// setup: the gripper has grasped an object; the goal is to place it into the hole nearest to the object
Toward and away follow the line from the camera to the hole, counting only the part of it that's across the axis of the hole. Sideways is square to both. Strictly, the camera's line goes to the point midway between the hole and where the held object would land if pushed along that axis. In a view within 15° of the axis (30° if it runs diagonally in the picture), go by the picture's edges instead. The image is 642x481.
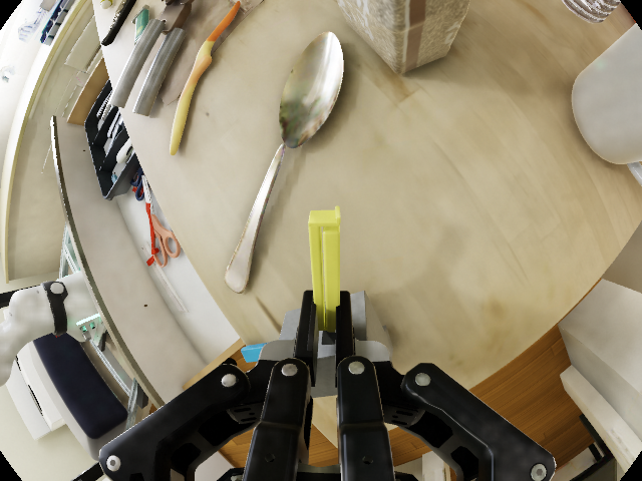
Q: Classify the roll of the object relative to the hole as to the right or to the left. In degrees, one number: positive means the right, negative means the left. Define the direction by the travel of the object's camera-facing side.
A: 3
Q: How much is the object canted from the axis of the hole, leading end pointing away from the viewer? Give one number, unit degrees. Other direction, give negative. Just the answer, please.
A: 10
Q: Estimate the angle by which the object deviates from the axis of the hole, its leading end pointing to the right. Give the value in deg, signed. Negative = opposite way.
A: -21
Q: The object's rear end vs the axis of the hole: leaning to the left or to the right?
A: right
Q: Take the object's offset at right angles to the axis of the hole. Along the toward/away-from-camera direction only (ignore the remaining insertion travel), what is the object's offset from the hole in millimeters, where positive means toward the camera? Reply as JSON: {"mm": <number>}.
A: {"mm": 2.2}
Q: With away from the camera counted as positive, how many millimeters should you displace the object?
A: 2.2 mm
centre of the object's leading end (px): (327, 324)
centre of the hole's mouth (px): (332, 333)
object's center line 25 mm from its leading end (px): (326, 282)
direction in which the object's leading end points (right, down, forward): [0.04, 0.87, 0.50]
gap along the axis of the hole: 9.2 mm
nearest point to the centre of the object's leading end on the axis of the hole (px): (324, 322)
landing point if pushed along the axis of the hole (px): (335, 335)
